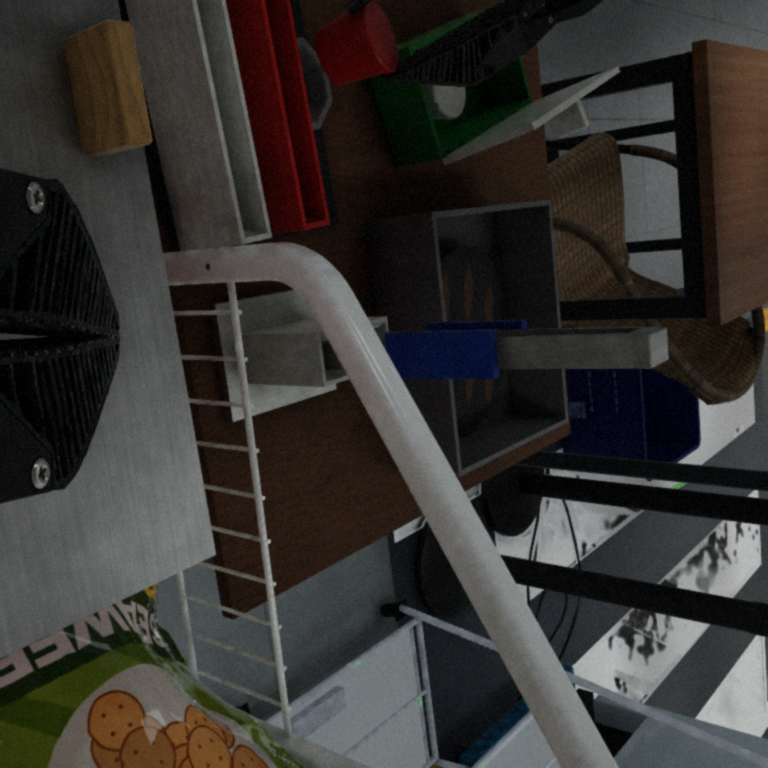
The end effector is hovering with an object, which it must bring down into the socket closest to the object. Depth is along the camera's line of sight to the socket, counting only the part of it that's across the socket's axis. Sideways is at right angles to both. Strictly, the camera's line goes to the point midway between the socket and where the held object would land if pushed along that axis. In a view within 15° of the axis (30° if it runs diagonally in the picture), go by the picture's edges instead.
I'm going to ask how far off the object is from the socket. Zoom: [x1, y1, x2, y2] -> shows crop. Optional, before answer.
[150, 0, 380, 230]
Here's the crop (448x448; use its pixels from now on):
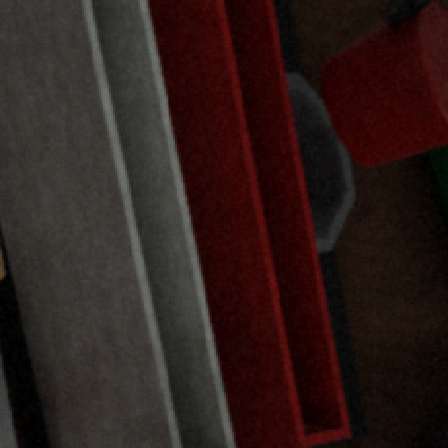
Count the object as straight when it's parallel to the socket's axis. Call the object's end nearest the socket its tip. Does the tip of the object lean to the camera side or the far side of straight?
It leans to the camera side, by 17°.
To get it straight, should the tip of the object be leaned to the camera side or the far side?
Lean it 17° to the far side.
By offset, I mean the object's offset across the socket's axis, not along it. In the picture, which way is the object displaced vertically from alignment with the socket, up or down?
Up
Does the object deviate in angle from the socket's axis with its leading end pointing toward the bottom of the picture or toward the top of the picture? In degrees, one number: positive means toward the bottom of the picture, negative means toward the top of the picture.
6
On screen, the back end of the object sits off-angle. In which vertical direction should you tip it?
Down
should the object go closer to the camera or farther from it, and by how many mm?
farther from the camera, 9.4 mm
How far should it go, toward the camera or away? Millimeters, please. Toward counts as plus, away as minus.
-9.4 mm
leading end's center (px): (351, 112)
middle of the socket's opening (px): (291, 164)
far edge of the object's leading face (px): (372, 108)
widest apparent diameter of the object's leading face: 118 px
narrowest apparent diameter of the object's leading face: 45 px
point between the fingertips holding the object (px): (415, 91)
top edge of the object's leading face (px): (330, 56)
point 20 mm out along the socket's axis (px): (337, 151)
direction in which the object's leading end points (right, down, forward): [-0.87, 0.20, 0.45]
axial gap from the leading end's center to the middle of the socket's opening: 37.7 mm
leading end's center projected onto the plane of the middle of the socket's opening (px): (262, 138)
